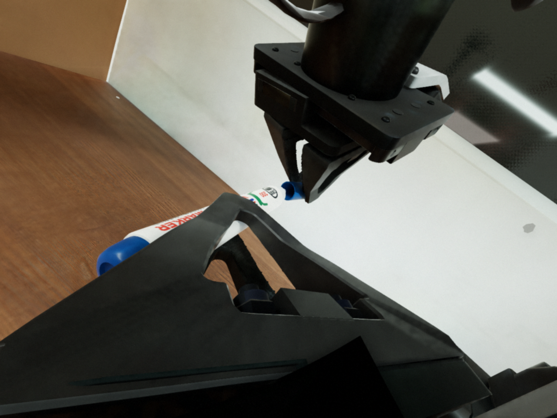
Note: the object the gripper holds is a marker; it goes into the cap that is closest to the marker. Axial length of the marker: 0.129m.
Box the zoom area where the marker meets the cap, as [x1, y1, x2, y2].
[220, 140, 320, 240]
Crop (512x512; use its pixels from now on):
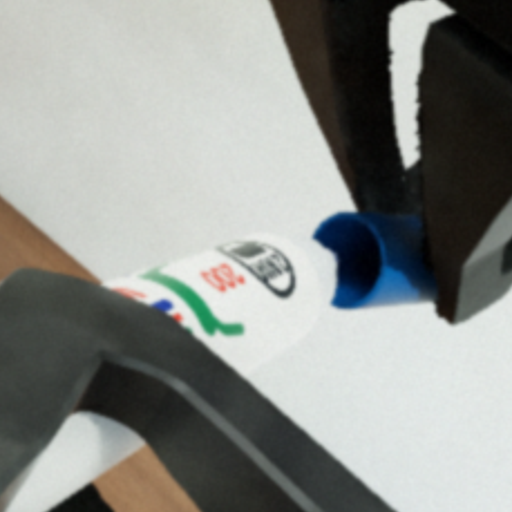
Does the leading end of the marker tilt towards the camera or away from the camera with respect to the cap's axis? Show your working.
Leading end at (331, 258)
30 mm back along its center line: (259, 294)
If it were straight, that would be at (200, 259)
The difference has a component of 50.2 px towards the camera
At about 5.82 px/mm, that's 50.2 / 5.82 = 8.6 mm
Its rear end leans asin(8.6 / 30) = 17° that way, so its leading end points away from the camera
Answer: away
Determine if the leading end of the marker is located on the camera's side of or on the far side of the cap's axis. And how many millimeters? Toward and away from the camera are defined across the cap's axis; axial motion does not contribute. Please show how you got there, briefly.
Leading end at (331, 258), cap at (345, 260)
Gap along the axis ≈ 2.9 mm
Pushed straight in, it lands at (341, 258)
Its miss has a component of 3.3 px away from the camera
Scale that way ≈ 5.26 px/mm
Offset = 3.3 / 5.26 = 0.6 mm
Answer: 0.6 mm to the far side
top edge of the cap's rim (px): (345, 217)
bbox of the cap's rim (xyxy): [310, 217, 381, 303]
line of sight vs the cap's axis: 34°
